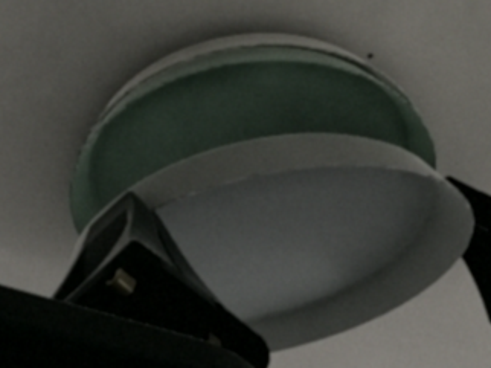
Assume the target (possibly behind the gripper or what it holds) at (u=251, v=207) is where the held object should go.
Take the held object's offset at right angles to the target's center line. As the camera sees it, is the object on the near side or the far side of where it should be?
the far side
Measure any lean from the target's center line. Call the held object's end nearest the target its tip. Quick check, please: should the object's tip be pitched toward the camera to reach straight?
No
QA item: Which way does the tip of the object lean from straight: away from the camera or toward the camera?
The tip leans 8.1° toward the camera.
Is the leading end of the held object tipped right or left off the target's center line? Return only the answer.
Left
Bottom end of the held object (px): [256, 246]
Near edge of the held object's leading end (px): [238, 139]
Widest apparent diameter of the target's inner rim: 361 px
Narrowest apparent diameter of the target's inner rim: 236 px
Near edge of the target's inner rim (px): [225, 64]
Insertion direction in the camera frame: [-0.06, -0.64, 0.77]
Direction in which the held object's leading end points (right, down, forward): [-0.15, -0.72, 0.68]
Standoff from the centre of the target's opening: 22.0 mm
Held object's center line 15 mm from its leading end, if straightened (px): [261, 274]
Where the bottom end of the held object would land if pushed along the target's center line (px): [249, 210]
